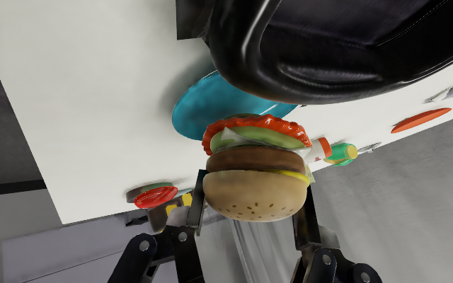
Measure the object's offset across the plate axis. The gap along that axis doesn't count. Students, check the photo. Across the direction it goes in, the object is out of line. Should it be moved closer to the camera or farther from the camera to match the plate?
Closer

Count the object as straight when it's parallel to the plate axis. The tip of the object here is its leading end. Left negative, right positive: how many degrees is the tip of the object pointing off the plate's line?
18°

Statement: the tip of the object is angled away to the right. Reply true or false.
true

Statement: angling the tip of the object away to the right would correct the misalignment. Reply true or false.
false

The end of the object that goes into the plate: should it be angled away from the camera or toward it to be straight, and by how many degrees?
Toward the camera, 10°

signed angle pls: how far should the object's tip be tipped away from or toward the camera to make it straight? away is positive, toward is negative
-10°
